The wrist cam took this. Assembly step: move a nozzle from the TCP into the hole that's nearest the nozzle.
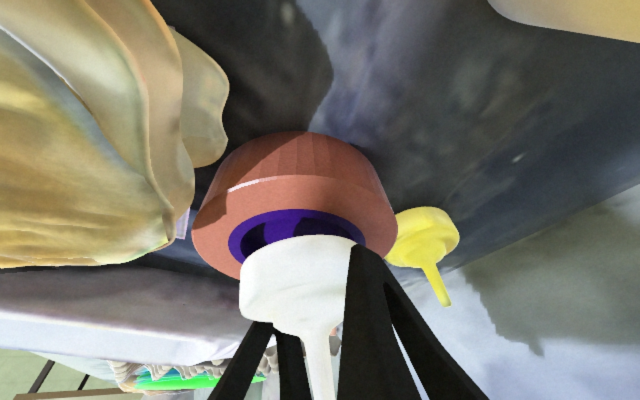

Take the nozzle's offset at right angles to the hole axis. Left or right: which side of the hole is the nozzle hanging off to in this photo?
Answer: right
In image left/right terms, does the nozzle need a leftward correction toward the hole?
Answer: Yes
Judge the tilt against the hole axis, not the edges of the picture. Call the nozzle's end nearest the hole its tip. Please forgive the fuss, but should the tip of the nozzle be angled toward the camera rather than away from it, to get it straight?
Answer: No
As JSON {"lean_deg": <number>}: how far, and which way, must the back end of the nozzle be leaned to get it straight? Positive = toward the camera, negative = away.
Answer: {"lean_deg": 3}
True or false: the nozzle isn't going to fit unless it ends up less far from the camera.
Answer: False
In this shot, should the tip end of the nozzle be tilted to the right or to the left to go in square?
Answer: It should be tilted to the right.
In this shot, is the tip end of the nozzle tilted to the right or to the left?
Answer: It's tilted to the left.
